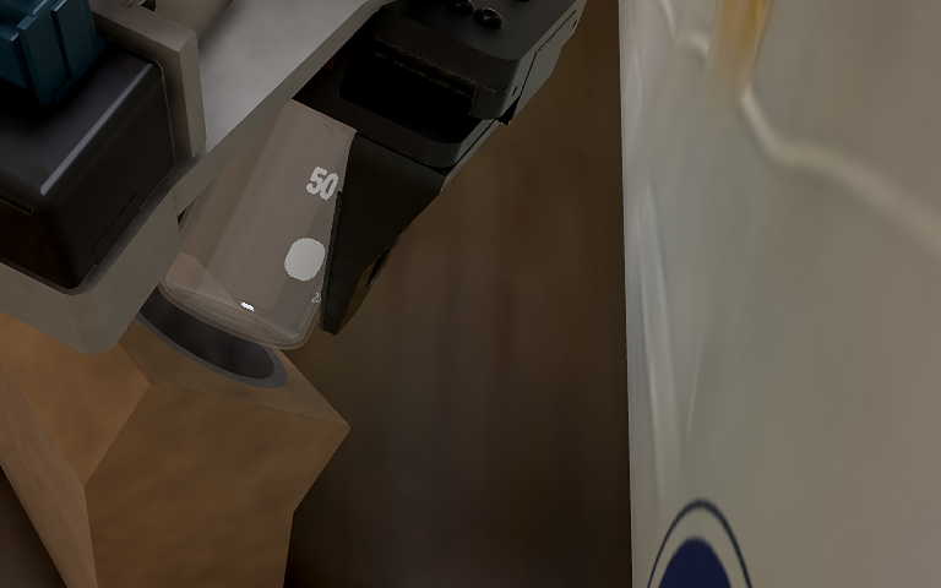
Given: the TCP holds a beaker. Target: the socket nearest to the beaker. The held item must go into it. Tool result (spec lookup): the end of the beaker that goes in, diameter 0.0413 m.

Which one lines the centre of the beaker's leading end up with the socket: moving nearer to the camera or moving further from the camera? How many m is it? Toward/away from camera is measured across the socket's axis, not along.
Further, 0.0014 m
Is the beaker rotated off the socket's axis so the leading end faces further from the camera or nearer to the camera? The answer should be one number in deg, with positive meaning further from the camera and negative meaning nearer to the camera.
-7
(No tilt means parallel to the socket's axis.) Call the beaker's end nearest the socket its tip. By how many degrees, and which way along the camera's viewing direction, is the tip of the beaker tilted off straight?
7° toward the camera
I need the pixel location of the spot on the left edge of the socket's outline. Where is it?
(131, 284)
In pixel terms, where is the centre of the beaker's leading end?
(227, 320)
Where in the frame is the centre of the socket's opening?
(203, 329)
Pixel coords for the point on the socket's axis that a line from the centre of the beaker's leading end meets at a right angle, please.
(215, 311)
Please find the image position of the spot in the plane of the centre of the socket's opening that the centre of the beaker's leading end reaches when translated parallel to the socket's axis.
(215, 338)
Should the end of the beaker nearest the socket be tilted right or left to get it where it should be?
left
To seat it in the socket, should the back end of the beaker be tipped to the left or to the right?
right
